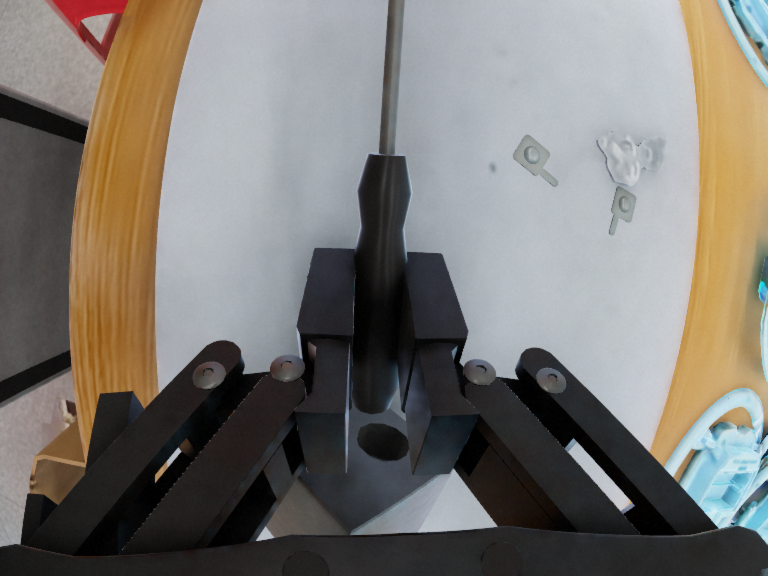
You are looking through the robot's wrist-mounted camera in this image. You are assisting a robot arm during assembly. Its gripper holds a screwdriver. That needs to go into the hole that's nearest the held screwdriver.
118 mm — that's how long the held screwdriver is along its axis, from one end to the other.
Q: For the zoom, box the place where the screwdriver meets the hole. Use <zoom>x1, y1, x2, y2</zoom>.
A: <zoom>190, 220, 520, 550</zoom>
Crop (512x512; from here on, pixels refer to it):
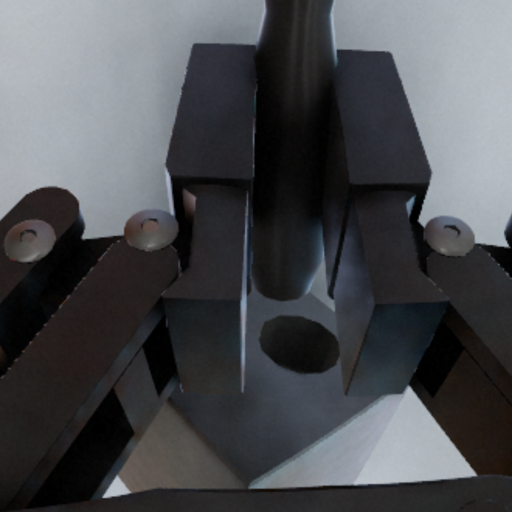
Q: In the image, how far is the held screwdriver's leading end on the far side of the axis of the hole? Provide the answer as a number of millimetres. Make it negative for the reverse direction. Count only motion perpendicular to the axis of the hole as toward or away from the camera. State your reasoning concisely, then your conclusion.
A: Leading end at x=282, y=286, hole at x=300, y=343
Gap along the axis ≈ 11.0 mm
Pushed straight in, it lands at x=264, y=343
Its miss has a component of 11.4 px nearer to the camera
Scale that way ≈ 4.41 px/mm
Offset = 11.4 / 4.41 = 2.6 mm
Final answer: -2.6
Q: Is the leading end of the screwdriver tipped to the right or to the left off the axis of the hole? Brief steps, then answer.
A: Leading end at x=282, y=286
30 mm back along its center line: x=294, y=80
If it were straight, that would be at x=344, y=80
The difference has a component of 46.2 px to the left
At about 8.88 px/mm, that's 46.2 / 8.88 = 5.2 mm
Its rear end leans asin(5.2 / 30) = 10° that way, so its leading end points to the right
Final answer: Right
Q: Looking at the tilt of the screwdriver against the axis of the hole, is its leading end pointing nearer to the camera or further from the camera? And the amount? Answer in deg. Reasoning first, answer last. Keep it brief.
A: If it were straight, the screwdriver would be seen about 54° from end-on
It's seen about 48° from end-on
Its rear end leans 54 - 48 = 6° nearer to the camera, so its leading end points further from the camera
Final answer: 6° further
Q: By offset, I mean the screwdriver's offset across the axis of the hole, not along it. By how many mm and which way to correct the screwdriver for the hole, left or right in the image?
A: 5.0 mm right
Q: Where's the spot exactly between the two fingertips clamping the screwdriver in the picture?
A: x=289, y=104
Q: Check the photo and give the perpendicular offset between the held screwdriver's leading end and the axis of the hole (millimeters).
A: 5.6
